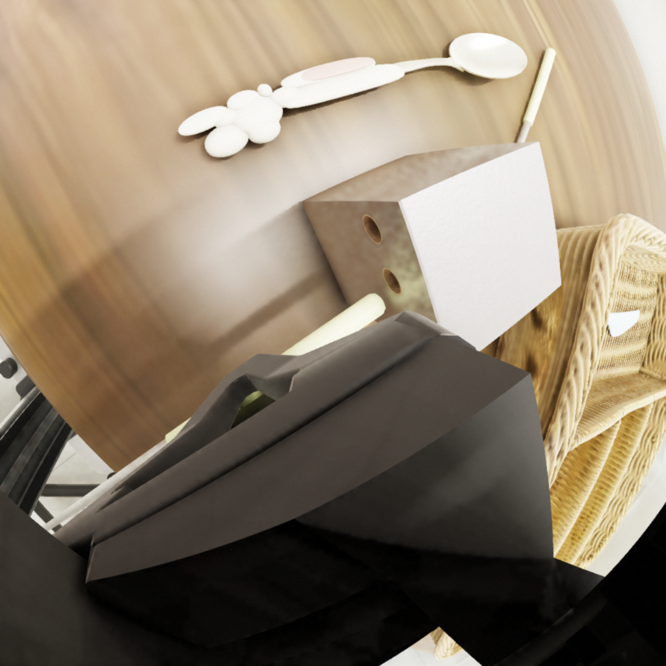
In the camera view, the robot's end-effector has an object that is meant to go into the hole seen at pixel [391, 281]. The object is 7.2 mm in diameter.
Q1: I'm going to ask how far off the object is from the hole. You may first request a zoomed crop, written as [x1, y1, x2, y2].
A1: [310, 240, 460, 390]
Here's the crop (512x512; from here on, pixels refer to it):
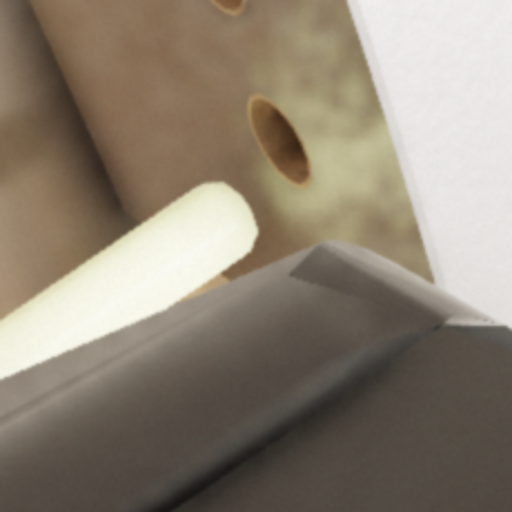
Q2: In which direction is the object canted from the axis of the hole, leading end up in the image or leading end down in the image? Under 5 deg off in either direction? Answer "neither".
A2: neither
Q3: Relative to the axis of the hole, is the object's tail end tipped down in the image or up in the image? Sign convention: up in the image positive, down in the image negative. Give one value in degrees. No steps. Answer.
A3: -3
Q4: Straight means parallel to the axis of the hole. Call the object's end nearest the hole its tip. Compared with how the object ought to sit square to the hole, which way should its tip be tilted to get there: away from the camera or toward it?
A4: Away from the camera
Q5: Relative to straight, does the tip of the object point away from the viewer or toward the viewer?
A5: toward
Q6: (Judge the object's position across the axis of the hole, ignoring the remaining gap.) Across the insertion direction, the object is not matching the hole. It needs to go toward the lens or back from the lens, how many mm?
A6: Toward the lens, 7.9 mm.
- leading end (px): (243, 205)
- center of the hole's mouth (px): (279, 141)
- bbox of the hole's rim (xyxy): [251, 99, 308, 183]
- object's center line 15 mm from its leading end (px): (102, 301)
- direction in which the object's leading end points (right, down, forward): [0.83, -0.56, 0.06]
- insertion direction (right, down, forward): [0.85, -0.51, 0.16]
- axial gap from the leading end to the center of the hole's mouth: 2.9 mm
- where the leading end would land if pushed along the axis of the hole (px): (269, 190)
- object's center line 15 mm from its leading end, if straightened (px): (99, 291)
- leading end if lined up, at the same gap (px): (251, 158)
